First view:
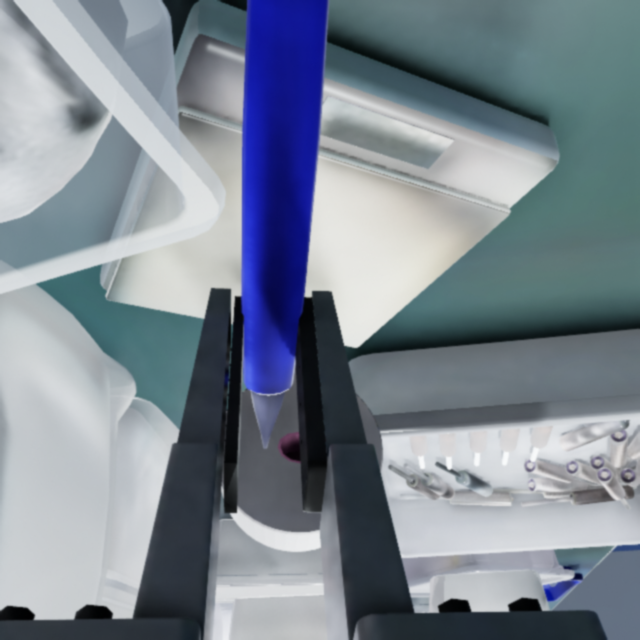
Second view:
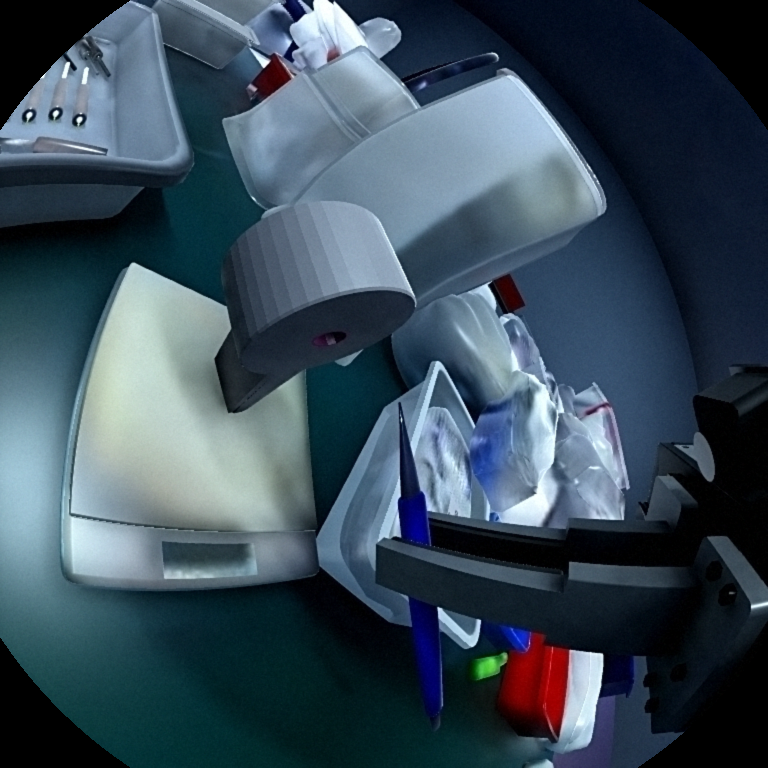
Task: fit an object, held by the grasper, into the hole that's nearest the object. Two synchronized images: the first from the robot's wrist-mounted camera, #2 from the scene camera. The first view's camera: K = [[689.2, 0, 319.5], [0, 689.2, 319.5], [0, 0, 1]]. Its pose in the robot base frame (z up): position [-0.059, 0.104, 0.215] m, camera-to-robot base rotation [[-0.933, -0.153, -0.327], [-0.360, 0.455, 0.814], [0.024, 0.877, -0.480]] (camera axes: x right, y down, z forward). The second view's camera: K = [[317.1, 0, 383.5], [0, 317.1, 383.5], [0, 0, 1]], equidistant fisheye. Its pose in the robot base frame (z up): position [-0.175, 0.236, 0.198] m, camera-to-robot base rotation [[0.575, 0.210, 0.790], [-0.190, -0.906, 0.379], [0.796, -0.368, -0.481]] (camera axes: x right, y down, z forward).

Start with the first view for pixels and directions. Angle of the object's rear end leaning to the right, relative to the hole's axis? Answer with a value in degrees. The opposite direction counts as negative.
1
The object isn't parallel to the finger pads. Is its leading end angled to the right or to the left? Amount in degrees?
0 deg
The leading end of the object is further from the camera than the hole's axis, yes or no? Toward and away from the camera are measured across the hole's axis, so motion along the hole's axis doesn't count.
no
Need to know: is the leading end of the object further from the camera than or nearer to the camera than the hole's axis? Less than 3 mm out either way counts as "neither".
nearer
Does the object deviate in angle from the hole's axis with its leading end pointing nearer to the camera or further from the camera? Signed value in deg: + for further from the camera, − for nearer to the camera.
-15
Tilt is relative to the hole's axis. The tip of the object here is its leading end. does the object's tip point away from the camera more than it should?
no
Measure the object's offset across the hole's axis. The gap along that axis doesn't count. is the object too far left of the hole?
yes
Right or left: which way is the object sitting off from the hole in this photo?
left
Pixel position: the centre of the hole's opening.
(299, 447)
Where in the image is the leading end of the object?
(265, 448)
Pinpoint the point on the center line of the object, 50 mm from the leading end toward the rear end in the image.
(272, 307)
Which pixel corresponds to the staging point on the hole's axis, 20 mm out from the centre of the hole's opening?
(302, 422)
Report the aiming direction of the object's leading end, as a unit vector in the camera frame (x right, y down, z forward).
[-0.09, 0.68, 0.72]
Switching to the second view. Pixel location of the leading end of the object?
(399, 401)
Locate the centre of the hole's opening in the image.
(330, 338)
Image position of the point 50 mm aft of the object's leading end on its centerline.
(420, 571)
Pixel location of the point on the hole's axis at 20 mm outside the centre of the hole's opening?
(357, 412)
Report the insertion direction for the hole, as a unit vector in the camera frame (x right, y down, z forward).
[-0.35, -0.93, 0.12]
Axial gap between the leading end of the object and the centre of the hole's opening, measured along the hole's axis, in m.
0.0209 m
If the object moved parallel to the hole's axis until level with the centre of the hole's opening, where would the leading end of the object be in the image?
(371, 329)
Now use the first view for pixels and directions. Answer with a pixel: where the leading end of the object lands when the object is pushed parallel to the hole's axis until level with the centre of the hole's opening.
(265, 472)
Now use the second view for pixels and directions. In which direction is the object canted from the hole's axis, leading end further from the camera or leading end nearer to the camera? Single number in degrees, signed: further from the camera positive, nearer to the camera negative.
-6
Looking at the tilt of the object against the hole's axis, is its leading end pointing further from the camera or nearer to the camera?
nearer
